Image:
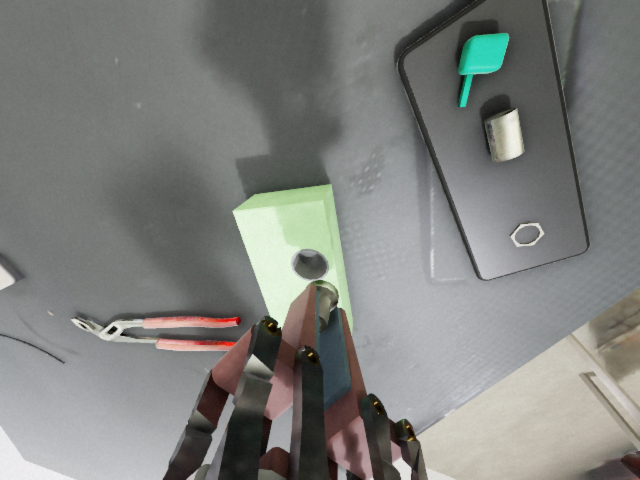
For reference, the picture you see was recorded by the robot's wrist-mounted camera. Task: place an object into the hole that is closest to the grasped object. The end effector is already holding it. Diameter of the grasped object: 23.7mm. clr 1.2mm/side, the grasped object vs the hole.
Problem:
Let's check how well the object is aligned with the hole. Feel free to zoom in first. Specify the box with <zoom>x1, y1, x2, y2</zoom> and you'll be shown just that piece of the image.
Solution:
<zoom>270, 230, 380, 340</zoom>
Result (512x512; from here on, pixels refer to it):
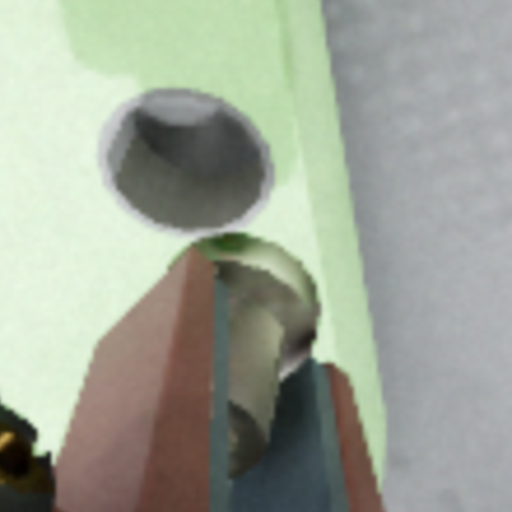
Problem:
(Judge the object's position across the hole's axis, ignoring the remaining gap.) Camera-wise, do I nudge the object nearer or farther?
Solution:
nearer
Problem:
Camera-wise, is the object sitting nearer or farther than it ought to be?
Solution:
farther
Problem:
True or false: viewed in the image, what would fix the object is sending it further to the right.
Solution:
False
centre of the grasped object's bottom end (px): (242, 297)
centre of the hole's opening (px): (184, 166)
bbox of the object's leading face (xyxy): [165, 232, 320, 357]
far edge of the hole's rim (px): (167, 227)
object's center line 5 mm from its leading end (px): (235, 319)
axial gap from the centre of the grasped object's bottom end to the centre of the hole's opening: 19.9 mm
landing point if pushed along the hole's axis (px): (261, 217)
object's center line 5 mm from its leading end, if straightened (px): (236, 319)
